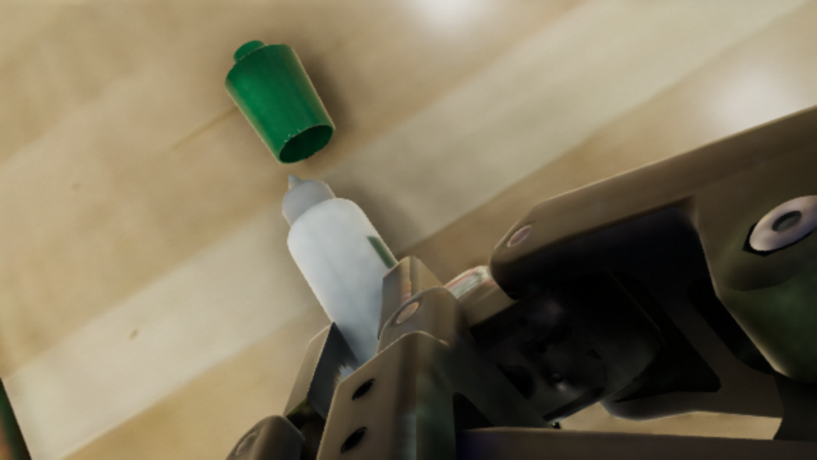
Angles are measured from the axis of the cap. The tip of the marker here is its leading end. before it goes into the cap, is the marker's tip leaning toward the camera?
no

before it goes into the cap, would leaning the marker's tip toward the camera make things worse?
no

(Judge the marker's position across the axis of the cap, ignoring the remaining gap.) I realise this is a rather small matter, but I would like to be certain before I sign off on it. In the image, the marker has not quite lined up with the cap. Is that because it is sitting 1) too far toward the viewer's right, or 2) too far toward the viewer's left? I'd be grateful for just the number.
2

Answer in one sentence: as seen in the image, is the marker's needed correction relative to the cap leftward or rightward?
Its needed correction is rightward.

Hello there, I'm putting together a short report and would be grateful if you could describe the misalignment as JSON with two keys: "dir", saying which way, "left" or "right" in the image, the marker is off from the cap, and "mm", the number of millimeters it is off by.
{"dir": "left", "mm": 6.7}
